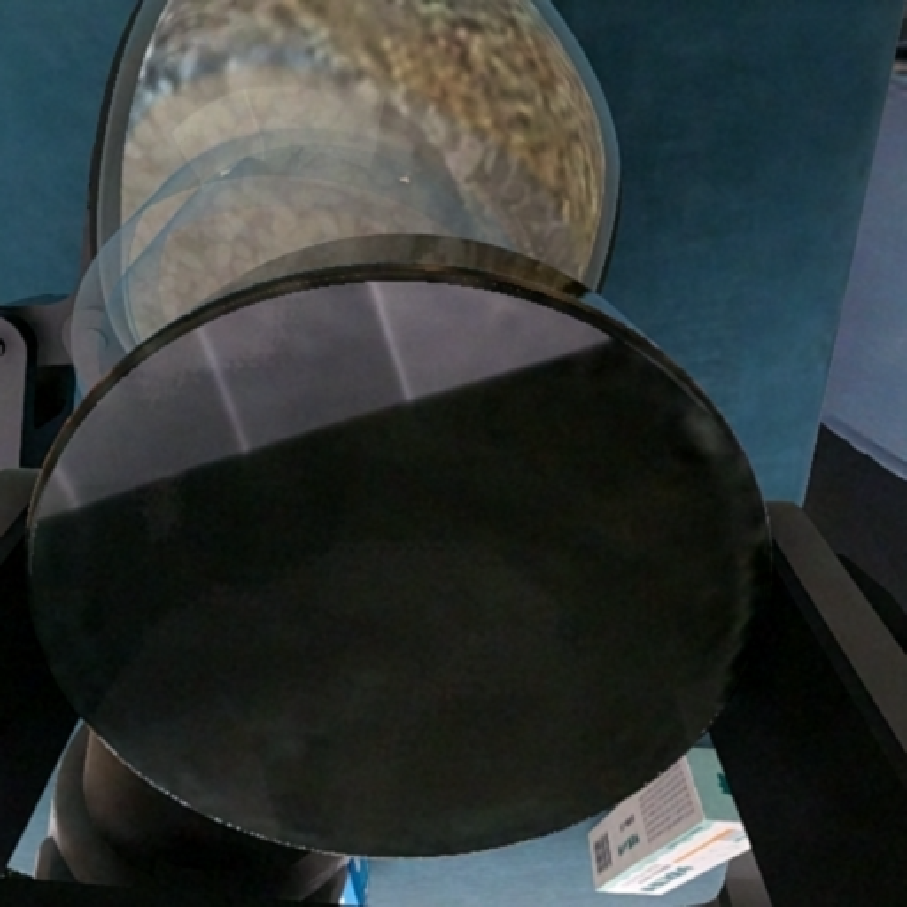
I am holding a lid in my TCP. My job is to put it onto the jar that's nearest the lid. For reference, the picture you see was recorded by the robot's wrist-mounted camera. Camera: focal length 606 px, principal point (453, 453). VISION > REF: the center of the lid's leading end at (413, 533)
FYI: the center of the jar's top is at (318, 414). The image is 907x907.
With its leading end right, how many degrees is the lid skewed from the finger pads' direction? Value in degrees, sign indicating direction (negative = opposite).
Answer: 0
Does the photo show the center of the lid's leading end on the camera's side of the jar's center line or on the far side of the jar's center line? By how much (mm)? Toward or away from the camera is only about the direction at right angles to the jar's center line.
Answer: Far side, 1 mm
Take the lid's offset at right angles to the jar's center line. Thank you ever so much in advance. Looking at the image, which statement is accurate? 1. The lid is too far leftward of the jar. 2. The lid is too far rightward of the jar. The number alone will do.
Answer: 2
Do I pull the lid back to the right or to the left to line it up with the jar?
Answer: left
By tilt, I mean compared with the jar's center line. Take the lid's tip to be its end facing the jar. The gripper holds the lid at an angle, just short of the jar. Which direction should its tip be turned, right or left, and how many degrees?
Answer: Left, 2 degrees
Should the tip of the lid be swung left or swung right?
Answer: It should be swung left.
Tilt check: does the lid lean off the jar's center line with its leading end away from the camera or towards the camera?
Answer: Away
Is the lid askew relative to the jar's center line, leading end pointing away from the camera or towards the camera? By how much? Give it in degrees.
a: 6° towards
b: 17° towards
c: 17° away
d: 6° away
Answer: c
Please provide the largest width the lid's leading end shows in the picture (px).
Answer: 583 px
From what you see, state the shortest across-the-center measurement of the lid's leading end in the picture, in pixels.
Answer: 499 px
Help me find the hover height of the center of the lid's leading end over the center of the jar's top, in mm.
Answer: 18 mm
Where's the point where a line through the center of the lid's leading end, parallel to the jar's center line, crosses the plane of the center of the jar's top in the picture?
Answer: (419, 433)
